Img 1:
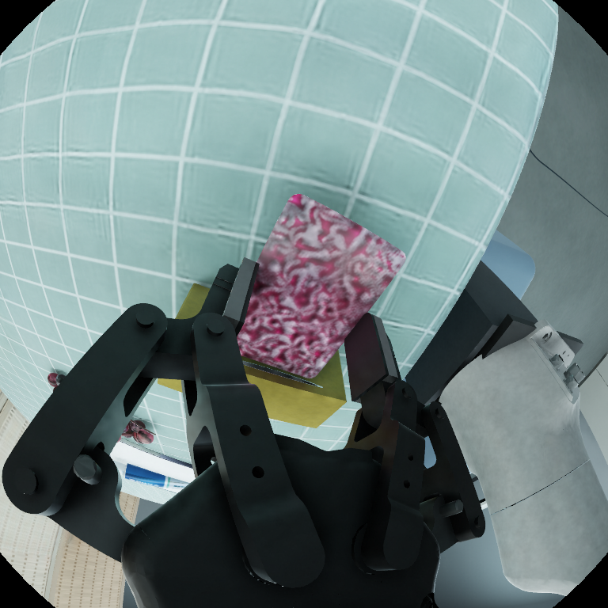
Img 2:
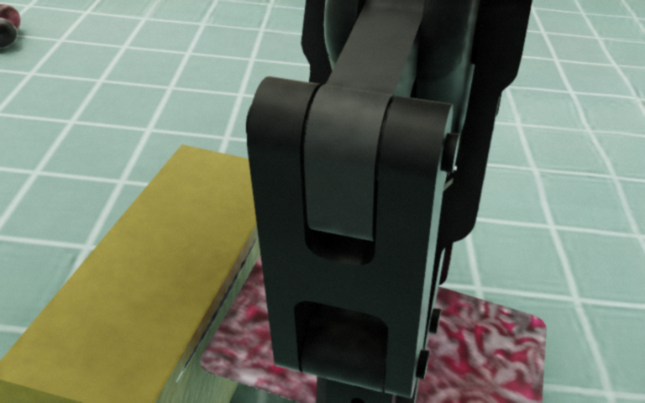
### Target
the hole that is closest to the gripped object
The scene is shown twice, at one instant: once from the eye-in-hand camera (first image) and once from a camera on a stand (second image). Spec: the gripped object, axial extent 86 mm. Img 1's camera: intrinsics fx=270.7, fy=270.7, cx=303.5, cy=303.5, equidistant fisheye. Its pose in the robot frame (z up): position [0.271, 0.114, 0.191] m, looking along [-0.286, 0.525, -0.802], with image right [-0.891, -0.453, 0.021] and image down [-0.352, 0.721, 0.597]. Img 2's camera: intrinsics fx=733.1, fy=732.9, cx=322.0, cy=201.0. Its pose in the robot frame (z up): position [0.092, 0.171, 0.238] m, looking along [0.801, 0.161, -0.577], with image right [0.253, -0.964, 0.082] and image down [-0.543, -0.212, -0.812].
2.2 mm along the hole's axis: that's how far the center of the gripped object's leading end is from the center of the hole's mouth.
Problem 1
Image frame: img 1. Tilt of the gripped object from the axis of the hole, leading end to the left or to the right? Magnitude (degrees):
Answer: left, 0.2°
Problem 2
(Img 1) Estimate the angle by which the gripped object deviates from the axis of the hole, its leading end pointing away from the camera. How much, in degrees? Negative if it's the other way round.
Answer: -3.9
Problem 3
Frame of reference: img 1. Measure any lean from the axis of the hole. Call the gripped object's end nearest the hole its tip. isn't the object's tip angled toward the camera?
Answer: yes
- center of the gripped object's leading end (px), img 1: (267, 364)
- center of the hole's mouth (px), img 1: (270, 370)
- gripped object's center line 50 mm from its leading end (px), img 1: (312, 293)
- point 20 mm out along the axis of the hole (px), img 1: (285, 348)
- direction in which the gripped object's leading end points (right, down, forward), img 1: [-0.47, 0.75, 0.47]
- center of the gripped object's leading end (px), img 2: (236, 295)
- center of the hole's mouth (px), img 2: (225, 296)
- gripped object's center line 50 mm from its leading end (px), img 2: (409, 350)
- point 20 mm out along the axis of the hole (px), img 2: (294, 313)
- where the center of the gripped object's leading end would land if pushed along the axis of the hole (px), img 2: (229, 293)
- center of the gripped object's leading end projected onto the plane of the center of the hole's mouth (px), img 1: (265, 367)
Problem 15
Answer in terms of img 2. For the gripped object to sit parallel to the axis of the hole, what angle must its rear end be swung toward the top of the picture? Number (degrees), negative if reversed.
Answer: 3.6
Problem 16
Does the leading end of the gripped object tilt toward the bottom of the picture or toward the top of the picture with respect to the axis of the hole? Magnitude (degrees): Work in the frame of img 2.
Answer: up, 3.6°
